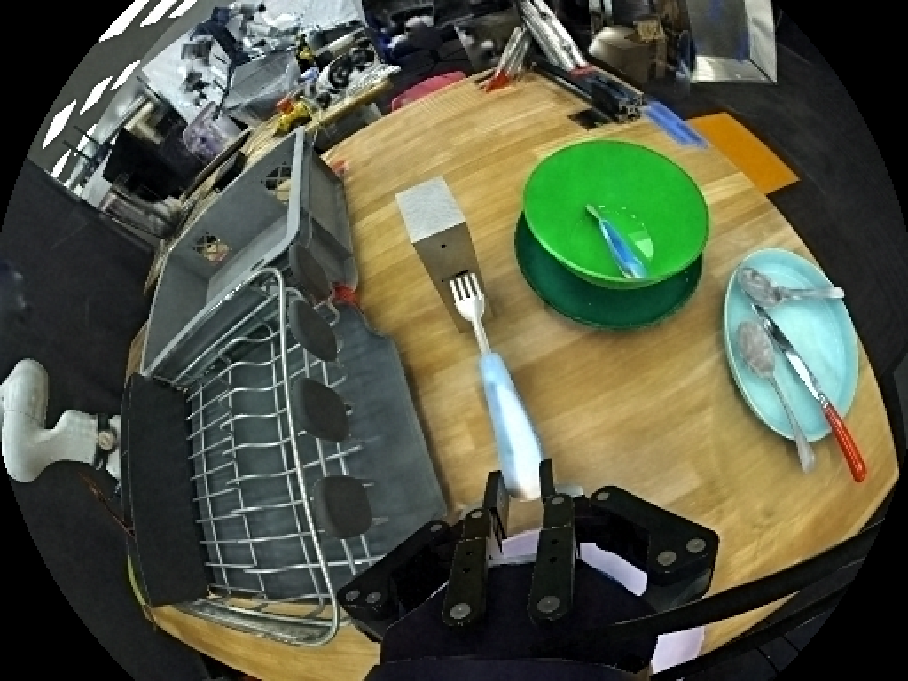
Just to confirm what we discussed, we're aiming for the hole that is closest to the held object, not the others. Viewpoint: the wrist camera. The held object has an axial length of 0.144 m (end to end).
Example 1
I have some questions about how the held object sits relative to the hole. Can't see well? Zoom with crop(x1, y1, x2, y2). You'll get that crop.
crop(400, 180, 580, 360)
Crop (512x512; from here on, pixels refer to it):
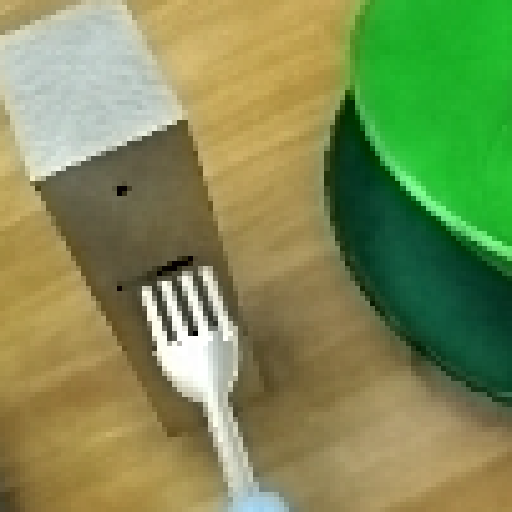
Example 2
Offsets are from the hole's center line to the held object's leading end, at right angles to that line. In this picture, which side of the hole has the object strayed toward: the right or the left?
It has strayed toward the right.
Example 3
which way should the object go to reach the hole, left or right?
left
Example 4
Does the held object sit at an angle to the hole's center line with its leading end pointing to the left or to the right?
right
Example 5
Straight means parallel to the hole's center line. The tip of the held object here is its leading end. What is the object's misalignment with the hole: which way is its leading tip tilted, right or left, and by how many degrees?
Right, 4 degrees
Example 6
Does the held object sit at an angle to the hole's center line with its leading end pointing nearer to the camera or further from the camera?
nearer
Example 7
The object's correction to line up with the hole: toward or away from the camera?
Away
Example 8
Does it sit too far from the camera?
No.
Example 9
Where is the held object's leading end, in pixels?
[174, 277]
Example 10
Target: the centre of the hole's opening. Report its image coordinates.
[155, 273]
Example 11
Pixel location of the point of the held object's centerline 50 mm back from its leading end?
[239, 473]
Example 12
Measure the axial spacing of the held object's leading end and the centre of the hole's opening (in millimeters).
8.5 mm
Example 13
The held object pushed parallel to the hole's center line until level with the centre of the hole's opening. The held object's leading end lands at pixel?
[162, 250]
